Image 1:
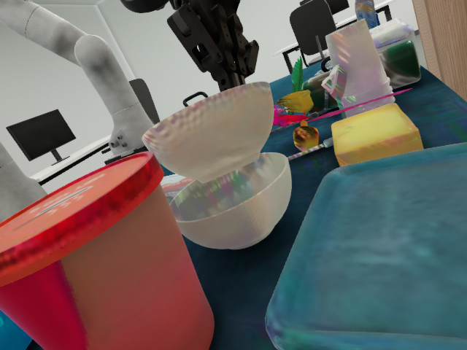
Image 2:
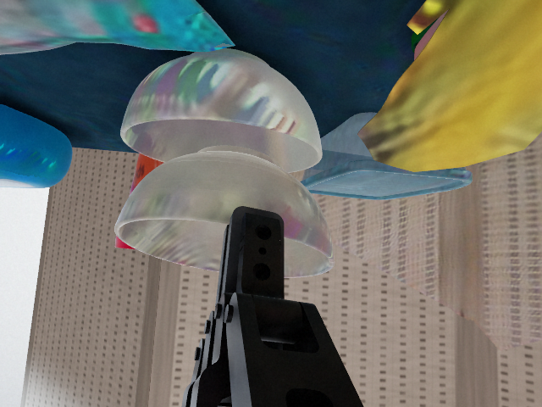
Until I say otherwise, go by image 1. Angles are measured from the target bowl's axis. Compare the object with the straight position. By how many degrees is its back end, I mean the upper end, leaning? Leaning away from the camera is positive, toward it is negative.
+16°
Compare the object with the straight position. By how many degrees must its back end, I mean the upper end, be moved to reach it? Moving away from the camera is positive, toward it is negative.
-16°
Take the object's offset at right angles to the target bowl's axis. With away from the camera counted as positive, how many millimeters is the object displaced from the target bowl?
-4 mm
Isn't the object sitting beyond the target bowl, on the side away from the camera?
No
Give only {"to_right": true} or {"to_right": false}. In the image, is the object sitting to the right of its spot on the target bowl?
{"to_right": true}
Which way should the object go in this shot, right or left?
It should go left.
